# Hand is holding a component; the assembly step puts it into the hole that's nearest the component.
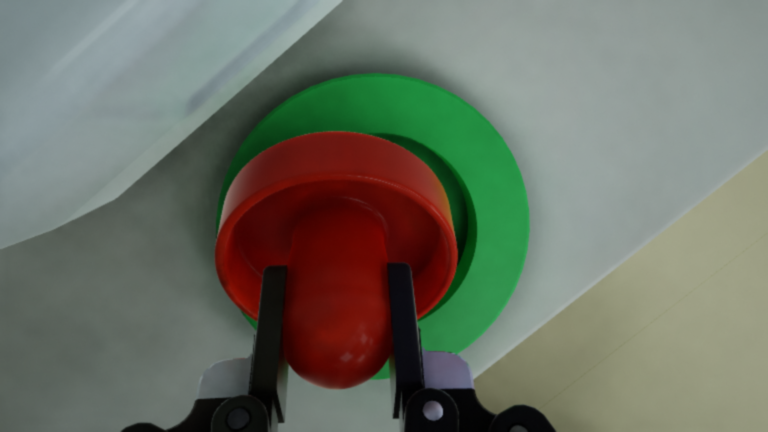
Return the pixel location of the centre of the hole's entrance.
(377, 236)
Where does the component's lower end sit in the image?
(338, 226)
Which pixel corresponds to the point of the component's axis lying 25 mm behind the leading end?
(338, 281)
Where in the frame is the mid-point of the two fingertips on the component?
(338, 281)
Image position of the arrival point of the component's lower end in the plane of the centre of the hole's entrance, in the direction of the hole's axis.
(338, 214)
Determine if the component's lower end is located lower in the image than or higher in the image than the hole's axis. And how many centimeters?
0.9 cm higher
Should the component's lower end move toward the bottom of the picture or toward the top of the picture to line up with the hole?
down
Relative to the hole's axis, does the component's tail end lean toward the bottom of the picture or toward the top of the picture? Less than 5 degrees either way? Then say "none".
down
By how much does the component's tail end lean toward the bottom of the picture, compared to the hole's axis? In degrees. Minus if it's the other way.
+29
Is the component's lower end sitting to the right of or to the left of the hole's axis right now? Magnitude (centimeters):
1.4 cm left
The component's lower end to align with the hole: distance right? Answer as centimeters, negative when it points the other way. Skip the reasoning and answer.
+1.4
